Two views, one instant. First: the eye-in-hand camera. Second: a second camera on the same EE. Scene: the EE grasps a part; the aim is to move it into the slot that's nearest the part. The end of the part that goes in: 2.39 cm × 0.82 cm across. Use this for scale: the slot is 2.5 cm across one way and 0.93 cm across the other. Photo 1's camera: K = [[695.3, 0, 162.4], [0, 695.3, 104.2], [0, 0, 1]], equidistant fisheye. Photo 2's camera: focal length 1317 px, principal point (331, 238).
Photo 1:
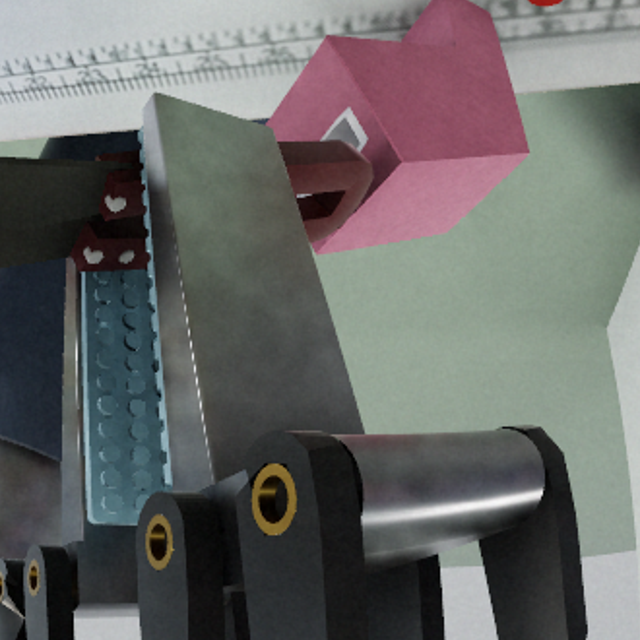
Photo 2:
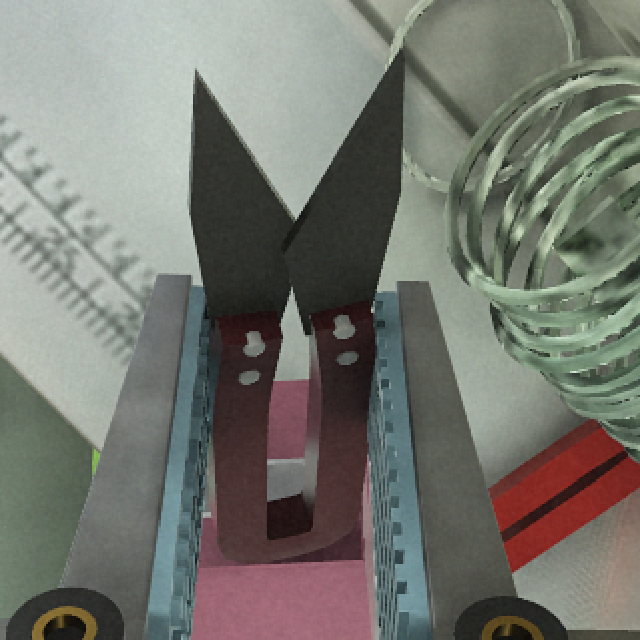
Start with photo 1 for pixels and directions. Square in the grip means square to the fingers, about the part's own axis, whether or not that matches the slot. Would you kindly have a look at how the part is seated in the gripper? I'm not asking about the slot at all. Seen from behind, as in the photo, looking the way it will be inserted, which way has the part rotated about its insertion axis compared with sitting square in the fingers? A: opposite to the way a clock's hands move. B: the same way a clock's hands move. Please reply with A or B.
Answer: A
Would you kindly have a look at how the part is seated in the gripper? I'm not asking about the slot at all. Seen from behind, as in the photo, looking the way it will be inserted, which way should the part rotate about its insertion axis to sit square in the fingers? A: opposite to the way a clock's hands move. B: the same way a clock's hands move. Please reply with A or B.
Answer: B
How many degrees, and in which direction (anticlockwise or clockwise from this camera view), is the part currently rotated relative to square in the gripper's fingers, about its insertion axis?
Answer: 14°, anticlockwise
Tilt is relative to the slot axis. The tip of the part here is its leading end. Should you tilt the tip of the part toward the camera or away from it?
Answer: toward
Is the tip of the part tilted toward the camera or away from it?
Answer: away
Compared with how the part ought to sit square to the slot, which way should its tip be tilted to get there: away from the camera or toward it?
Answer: Toward it
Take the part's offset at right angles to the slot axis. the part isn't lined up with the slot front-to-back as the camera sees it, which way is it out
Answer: forward, toward the camera
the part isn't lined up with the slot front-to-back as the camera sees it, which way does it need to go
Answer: back, away from the camera
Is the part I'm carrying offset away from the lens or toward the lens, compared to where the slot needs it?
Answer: It's offset toward the lens.
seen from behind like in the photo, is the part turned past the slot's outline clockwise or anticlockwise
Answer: anticlockwise
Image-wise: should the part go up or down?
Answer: Up
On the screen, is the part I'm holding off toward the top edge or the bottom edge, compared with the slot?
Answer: bottom
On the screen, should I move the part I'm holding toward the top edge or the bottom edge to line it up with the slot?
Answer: top
